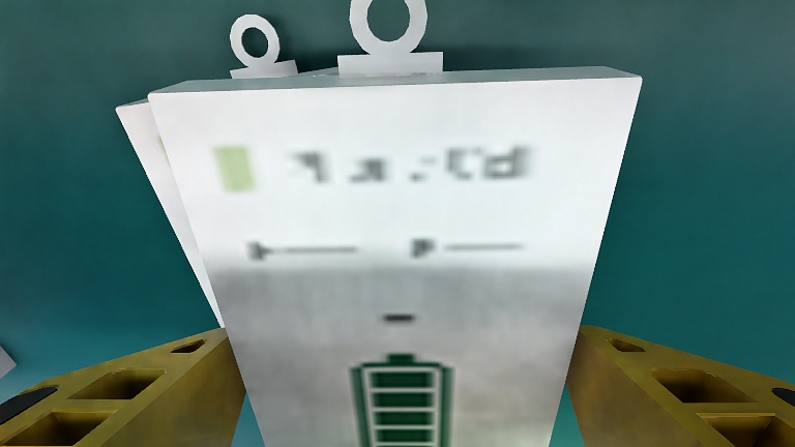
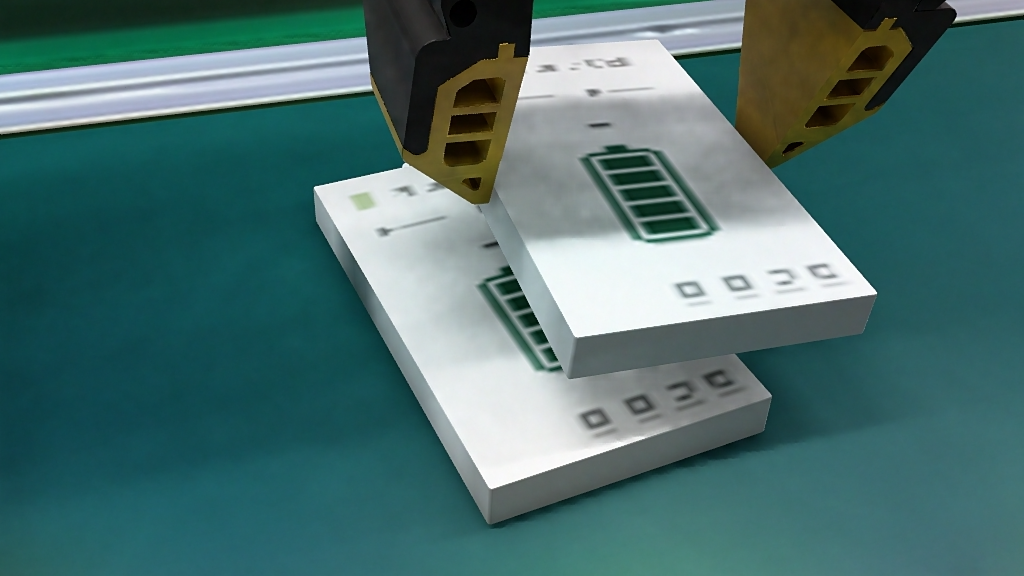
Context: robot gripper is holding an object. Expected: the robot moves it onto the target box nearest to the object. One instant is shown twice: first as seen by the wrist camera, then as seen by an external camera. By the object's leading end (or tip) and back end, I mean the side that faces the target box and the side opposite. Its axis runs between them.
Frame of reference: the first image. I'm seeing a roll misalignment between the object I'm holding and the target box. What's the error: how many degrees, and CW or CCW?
7° CW
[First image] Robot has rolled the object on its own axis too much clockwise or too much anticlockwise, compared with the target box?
clockwise
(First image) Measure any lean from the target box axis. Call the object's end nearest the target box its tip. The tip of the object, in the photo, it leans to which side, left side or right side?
left
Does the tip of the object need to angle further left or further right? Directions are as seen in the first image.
Further right
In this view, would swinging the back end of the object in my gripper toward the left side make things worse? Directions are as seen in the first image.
No
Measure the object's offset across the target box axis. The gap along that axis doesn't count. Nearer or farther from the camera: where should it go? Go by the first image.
farther
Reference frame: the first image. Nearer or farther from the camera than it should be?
nearer
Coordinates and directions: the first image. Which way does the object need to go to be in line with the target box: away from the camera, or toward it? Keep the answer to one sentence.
It needs to go away from the camera.
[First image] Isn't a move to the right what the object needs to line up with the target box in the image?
No
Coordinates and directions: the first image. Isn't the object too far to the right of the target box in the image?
Yes
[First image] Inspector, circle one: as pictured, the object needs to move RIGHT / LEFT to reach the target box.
Left
